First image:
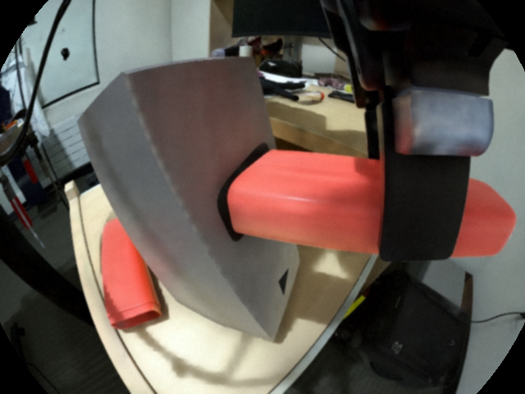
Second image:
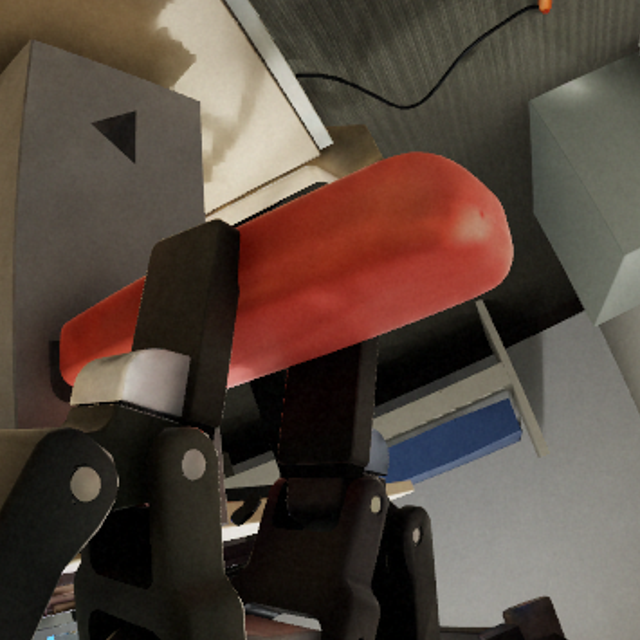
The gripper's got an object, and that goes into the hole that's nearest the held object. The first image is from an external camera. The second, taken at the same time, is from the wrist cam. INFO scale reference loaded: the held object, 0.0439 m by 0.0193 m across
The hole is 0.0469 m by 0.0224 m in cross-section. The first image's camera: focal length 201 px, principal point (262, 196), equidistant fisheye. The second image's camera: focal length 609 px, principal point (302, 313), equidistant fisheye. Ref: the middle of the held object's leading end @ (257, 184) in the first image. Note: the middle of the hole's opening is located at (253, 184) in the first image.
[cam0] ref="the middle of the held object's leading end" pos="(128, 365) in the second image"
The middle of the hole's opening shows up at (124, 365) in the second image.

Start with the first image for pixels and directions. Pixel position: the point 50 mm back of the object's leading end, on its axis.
(391, 199)

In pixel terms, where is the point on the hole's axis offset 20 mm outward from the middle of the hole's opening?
(303, 184)

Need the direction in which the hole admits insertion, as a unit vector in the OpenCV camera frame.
[-0.91, -0.01, 0.42]

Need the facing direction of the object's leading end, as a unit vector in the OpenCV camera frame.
[-0.93, -0.12, 0.36]

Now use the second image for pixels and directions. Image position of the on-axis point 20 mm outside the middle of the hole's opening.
(167, 355)

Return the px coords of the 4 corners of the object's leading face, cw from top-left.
(59, 315), (188, 345), (191, 408), (57, 387)

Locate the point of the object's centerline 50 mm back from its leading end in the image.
(257, 308)

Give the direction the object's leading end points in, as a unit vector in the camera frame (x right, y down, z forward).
[-0.75, 0.30, 0.58]

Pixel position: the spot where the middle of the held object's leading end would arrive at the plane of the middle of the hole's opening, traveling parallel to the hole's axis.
(124, 366)

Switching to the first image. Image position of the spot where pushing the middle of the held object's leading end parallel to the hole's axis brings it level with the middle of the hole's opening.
(253, 184)

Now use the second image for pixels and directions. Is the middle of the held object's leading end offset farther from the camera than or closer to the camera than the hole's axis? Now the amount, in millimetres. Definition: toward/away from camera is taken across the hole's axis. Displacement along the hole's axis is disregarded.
closer, 0.1 mm

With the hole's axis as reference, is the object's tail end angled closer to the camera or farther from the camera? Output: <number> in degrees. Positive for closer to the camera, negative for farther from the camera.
-2

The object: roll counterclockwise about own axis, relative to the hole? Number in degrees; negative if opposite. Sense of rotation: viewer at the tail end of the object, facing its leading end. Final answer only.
-8

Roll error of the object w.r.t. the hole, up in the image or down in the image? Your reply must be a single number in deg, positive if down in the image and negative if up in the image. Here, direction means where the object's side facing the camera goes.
-8

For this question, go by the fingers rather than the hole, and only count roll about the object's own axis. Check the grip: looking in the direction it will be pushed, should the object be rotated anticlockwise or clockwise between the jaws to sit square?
It should be rotated clockwise between the jaws.

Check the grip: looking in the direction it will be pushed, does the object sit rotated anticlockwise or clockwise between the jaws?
It sits rotated anticlockwise between the jaws.

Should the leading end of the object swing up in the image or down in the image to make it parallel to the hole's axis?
up

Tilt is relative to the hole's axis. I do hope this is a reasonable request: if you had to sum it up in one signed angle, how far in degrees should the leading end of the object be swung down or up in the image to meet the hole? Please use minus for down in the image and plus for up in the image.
+7°

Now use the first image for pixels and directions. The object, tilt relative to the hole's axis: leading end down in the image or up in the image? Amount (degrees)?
up, 6 degrees
